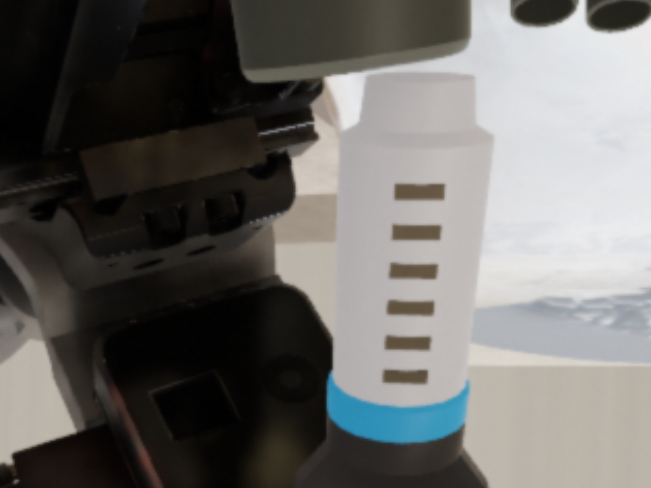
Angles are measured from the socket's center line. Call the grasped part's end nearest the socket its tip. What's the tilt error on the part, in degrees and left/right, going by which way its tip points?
8° right
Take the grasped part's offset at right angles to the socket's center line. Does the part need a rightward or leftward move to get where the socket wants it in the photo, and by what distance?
Leftward, 5.9 mm
